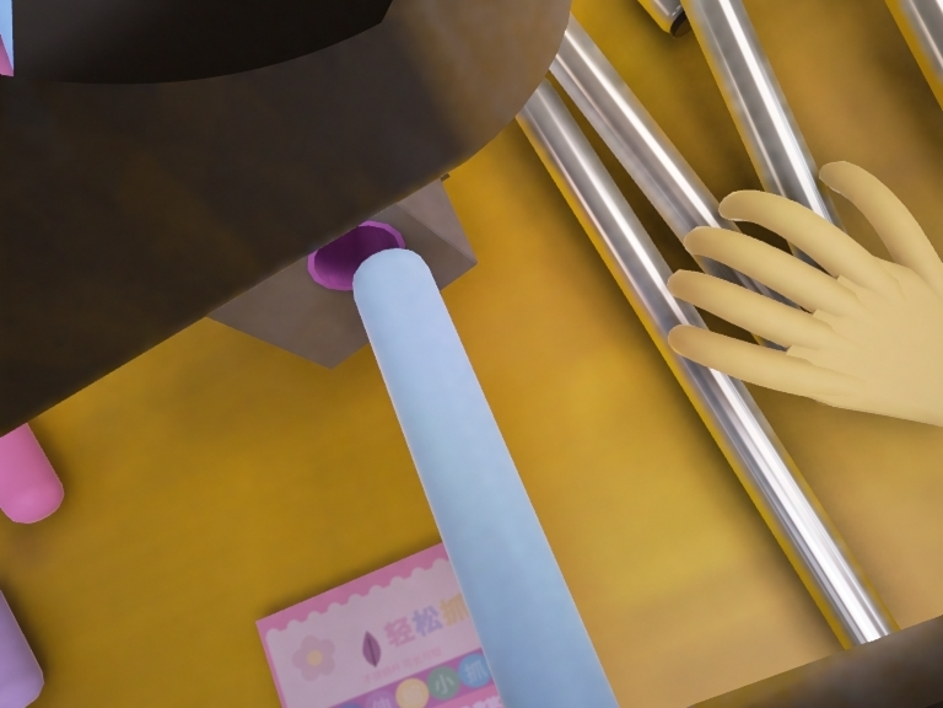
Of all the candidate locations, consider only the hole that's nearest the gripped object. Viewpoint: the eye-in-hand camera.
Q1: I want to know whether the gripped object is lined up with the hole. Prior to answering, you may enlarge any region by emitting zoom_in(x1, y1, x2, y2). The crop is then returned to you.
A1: zoom_in(90, 110, 540, 560)
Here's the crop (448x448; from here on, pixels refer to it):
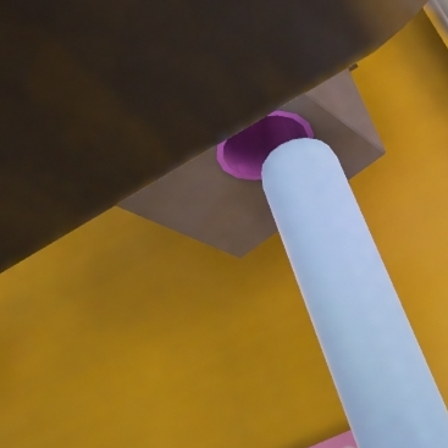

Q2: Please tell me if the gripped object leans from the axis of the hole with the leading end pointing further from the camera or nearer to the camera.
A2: nearer

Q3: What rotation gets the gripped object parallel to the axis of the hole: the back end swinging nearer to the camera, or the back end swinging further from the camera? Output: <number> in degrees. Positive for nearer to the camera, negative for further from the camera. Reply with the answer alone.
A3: 3

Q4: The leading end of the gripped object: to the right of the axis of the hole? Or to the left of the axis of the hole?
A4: right

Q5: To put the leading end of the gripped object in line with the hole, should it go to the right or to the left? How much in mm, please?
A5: left, 3.8 mm

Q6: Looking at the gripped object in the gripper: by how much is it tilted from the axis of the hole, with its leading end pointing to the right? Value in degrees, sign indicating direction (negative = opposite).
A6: -1

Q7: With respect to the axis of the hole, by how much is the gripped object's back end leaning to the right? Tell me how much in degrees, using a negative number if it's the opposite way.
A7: 1
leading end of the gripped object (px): (295,159)
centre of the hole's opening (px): (265,146)
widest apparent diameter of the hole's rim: 86 px
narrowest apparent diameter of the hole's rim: 57 px
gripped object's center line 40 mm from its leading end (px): (385,383)
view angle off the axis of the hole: 50 degrees
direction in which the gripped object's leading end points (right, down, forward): [-0.36, -0.81, 0.46]
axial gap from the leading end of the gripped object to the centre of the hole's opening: 4.3 mm
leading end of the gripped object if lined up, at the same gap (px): (272,166)
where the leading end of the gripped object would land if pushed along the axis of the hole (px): (288,140)
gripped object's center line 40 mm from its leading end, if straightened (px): (376,380)
